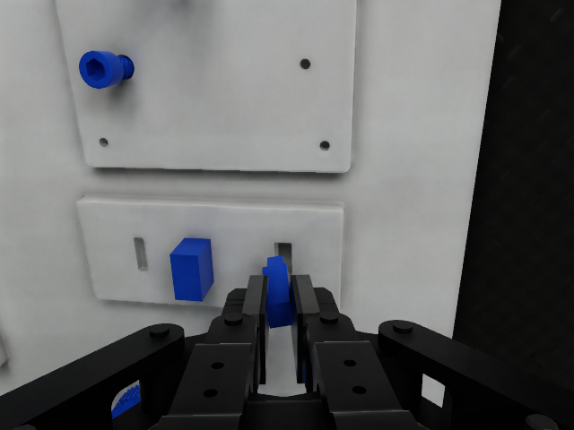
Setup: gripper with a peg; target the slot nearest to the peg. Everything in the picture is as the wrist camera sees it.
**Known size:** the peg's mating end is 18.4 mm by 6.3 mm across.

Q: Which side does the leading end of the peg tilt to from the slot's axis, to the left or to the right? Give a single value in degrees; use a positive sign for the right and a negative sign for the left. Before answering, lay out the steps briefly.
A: Leading end at (279, 276)
20 mm back along its center line: (279, 304)
If it were straight, that would be at (270, 303)
The difference has a component of 9.1 px to the right
At about 2.79 px/mm, that's 9.1 / 2.79 = 3.3 mm
Its rear end leans asin(3.3 / 20) = 9° that way, so its leading end points to the left
So: -9
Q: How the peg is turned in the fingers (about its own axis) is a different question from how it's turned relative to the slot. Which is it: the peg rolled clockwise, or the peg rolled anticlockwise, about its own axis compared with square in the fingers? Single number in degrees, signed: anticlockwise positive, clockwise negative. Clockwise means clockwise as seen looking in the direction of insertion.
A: +10
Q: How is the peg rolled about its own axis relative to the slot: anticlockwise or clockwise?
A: Anticlockwise
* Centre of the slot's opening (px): (283, 263)
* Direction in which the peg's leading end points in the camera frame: [-0.03, -0.37, 0.93]
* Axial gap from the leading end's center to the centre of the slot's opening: 11.6 mm
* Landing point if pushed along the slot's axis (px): (283, 263)
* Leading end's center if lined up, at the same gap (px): (278, 276)
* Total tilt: 10°
